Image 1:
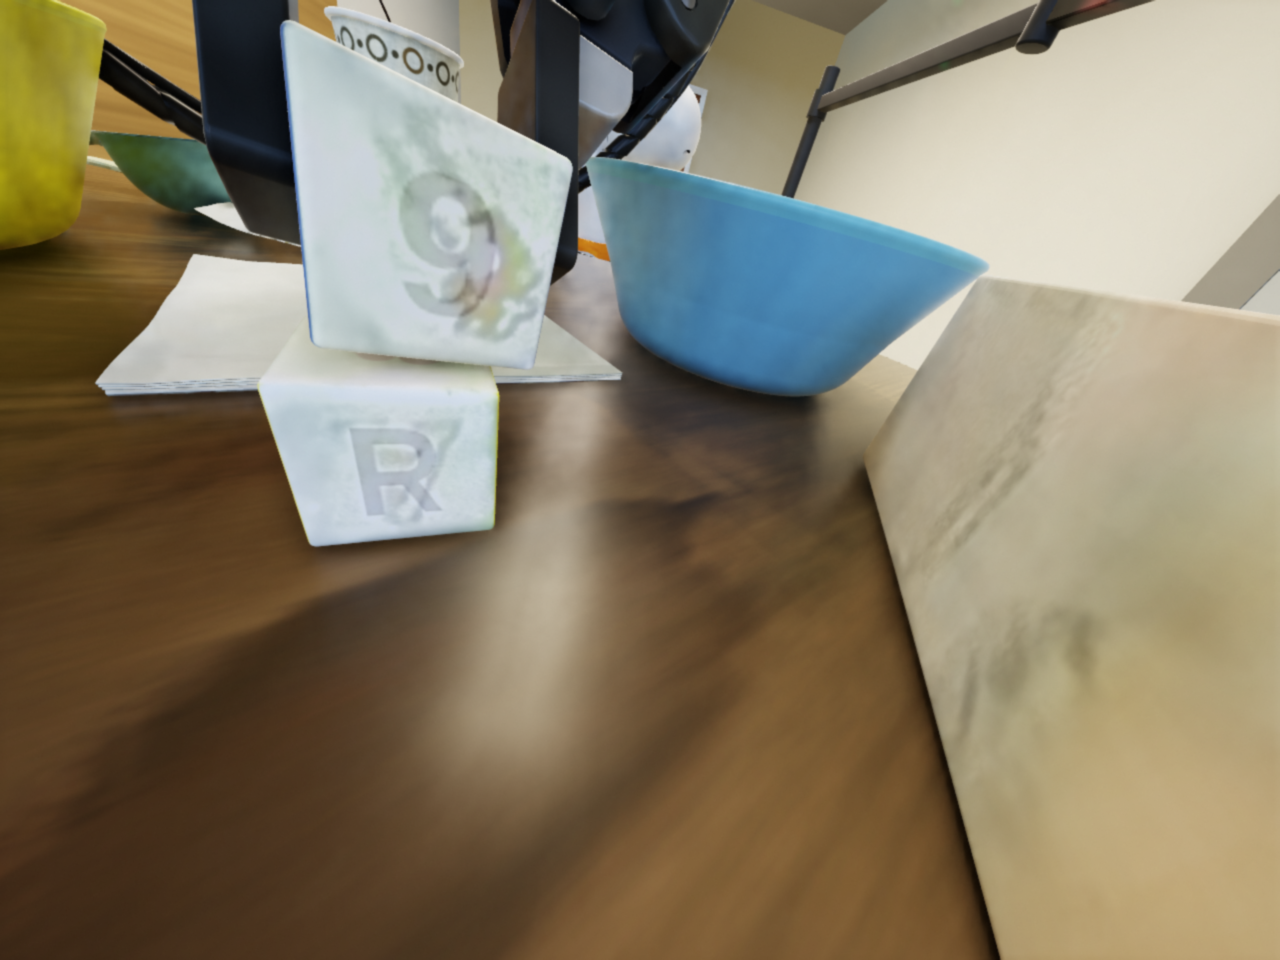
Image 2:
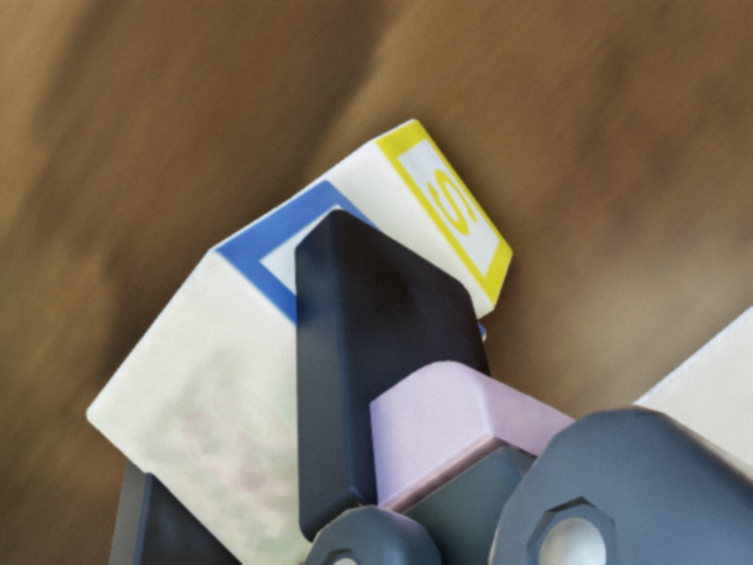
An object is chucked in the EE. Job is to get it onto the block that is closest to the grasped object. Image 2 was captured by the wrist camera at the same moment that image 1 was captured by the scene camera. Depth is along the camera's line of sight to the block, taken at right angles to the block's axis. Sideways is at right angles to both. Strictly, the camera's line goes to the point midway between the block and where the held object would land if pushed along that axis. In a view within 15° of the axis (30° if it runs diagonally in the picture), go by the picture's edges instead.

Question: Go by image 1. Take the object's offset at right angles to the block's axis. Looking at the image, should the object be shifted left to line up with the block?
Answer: Yes
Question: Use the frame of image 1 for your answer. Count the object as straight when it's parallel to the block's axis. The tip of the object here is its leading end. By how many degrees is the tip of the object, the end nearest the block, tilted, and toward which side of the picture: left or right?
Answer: 7° to the left
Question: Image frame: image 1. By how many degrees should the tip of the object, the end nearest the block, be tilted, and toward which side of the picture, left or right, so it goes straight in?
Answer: 7° to the right
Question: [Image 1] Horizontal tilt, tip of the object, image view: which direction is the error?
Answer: Left
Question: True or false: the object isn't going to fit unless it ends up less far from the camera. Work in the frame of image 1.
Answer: True
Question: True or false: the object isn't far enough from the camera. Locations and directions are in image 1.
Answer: False
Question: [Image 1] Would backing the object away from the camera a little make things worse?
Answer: Yes
